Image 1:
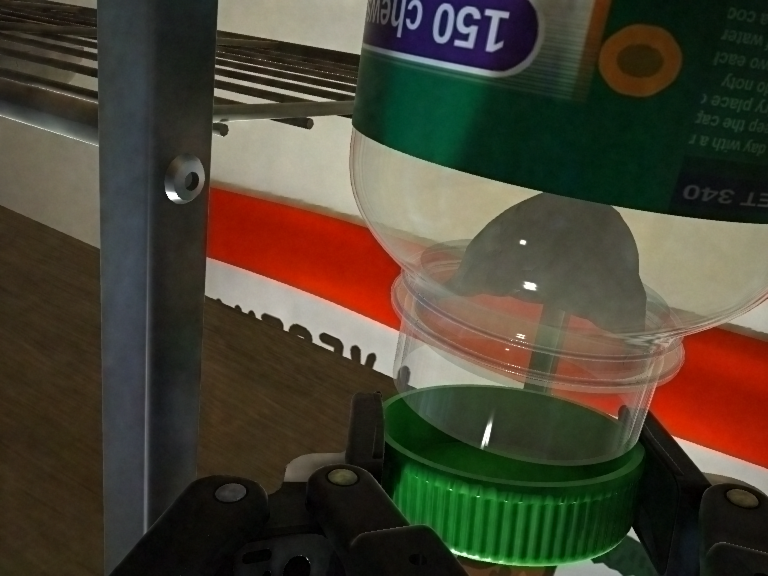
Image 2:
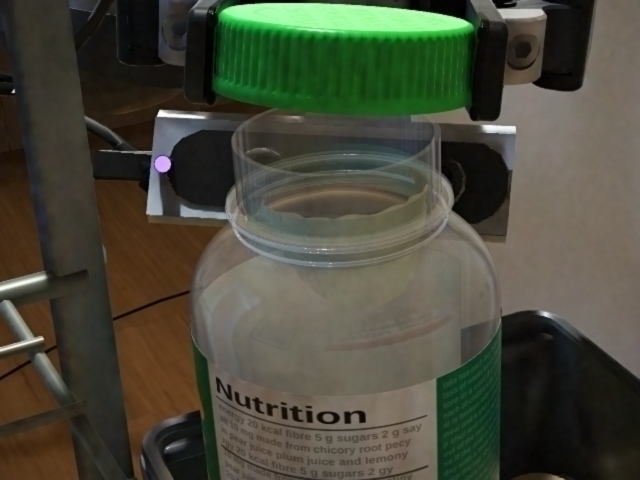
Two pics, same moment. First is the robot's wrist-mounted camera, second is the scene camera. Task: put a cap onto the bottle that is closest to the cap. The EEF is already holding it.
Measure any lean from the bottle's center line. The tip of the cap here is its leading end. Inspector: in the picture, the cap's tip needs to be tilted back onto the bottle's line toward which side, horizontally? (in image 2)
Right
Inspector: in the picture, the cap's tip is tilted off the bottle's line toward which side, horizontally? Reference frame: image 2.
Left
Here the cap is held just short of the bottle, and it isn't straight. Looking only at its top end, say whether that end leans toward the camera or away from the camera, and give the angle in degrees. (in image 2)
Away from the camera, 11°
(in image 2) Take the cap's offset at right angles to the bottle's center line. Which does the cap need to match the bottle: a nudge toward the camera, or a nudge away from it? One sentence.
It needs a nudge away from the camera.
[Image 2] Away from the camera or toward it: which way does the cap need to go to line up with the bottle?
away
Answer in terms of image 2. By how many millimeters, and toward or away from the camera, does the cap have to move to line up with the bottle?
9 mm away from the camera.
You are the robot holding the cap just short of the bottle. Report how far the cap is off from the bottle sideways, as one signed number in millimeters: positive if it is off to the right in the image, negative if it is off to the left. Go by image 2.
+2 mm
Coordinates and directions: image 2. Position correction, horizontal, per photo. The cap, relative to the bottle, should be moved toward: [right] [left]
Left
